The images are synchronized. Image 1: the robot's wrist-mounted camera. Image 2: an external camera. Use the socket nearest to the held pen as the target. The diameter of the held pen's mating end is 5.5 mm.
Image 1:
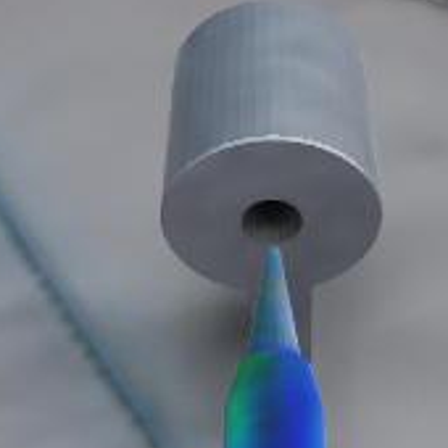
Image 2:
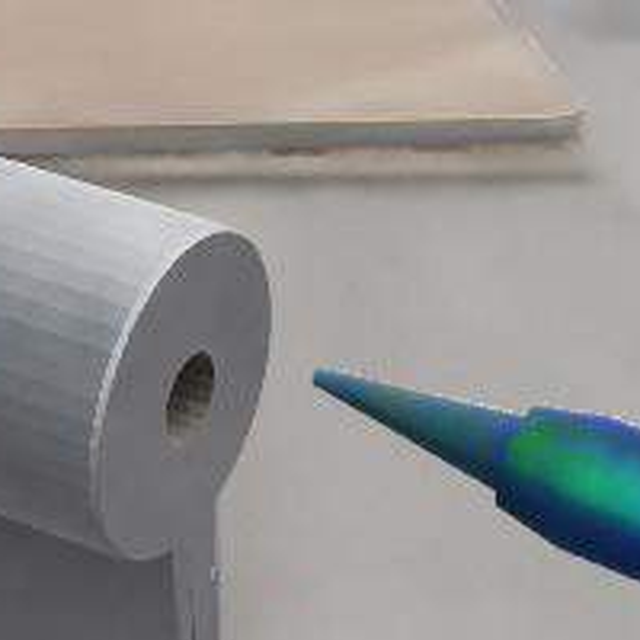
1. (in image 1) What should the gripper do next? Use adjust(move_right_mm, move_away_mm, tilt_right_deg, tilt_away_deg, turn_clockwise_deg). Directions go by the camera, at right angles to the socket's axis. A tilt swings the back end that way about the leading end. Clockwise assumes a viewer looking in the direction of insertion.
adjust(-0.1, 6.5, 1, -4, 0)
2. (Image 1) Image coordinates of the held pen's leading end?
(273, 250)
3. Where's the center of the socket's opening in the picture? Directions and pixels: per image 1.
(271, 221)
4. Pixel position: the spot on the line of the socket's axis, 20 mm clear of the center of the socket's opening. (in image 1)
(273, 329)
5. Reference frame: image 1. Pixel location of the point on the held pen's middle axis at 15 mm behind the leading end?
(273, 346)
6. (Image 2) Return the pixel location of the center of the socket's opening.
(190, 398)
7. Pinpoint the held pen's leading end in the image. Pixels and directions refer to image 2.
(316, 376)
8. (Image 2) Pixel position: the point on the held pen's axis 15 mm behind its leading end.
(478, 440)
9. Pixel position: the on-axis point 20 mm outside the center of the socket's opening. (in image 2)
(396, 467)
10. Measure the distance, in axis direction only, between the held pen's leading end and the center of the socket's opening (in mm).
12
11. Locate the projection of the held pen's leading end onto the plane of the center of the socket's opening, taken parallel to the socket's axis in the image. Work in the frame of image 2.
(189, 335)
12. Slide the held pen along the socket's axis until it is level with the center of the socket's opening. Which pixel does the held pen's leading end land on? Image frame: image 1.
(272, 187)
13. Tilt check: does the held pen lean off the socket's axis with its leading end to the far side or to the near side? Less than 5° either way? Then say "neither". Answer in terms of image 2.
neither
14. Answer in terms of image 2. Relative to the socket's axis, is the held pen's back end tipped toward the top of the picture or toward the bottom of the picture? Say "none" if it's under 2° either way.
down
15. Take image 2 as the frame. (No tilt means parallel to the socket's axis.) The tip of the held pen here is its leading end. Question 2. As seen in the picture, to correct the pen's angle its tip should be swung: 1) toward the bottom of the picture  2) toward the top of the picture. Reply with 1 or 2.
1
